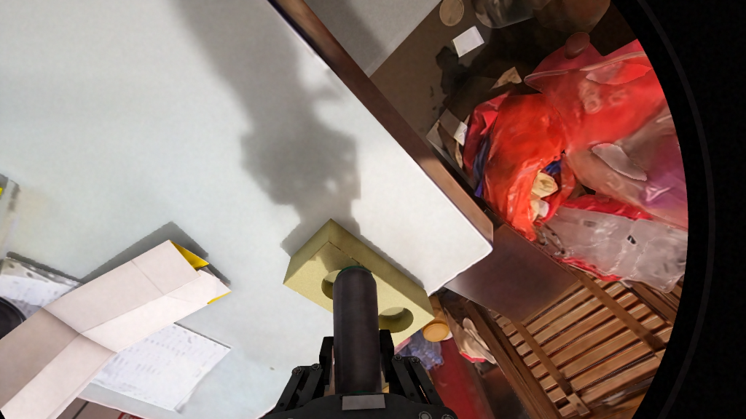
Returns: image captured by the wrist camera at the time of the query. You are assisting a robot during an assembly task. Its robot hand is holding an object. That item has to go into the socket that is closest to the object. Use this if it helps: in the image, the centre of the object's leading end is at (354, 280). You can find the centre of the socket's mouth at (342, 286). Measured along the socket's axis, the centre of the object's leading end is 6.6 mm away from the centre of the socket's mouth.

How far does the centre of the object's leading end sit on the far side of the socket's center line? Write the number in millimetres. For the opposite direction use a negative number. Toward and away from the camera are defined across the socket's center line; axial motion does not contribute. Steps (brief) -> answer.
Leading end at (354, 280), socket at (342, 286)
Gap along the axis ≈ 6.6 mm
Pushed straight in, it lands at (354, 275)
Its miss has a component of 9.8 px toward the camera
Scale that way ≈ 0.81 px/mm
Offset = 9.8 / 0.81 = 12.1 mm
Answer: -12.1
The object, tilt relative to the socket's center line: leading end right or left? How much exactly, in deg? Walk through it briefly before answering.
Leading end at (354, 280)
50 mm back along its center line: (356, 326)
If it were straight, that would be at (356, 327)
The difference has a component of 0.1 px left
At about 1.35 px/mm, that's 0.1 / 1.35 = 0.1 mm
Its rear end leans asin(0.1 / 50) = 0° that way
Answer: 0 degrees
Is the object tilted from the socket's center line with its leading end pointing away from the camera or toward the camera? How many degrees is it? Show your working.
If it were straight, the object would be seen about 42° from end-on
It's seen about 41° from end-on
Its rear end leans 42 - 41 = 1° toward the camera, so its leading end points away from the camera
Answer: 1 degree away
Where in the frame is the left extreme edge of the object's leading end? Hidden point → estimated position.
(335, 281)
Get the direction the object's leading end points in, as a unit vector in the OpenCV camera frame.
[-0.09, -0.43, 0.90]
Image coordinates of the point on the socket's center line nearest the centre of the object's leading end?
(342, 291)
